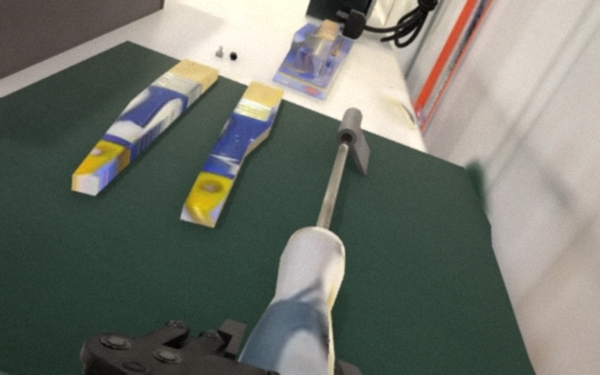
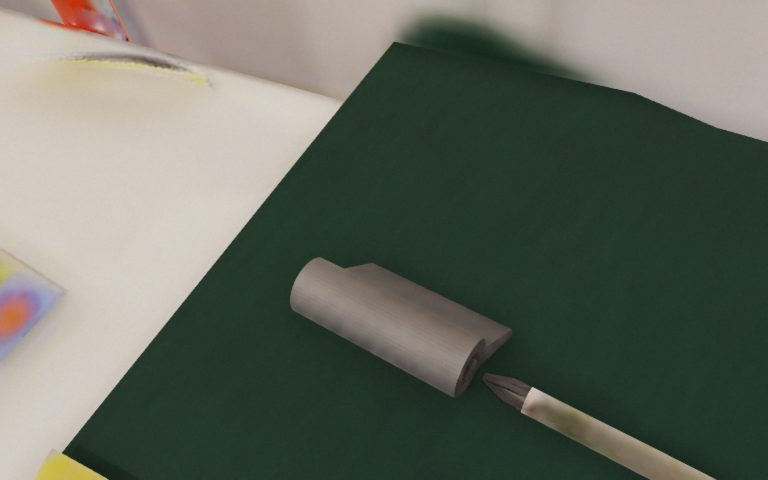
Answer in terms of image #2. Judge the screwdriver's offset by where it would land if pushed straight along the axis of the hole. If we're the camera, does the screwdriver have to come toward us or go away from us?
toward us
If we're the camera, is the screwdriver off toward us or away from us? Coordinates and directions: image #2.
away from us
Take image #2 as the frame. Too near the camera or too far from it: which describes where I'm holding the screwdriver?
Too far from it.
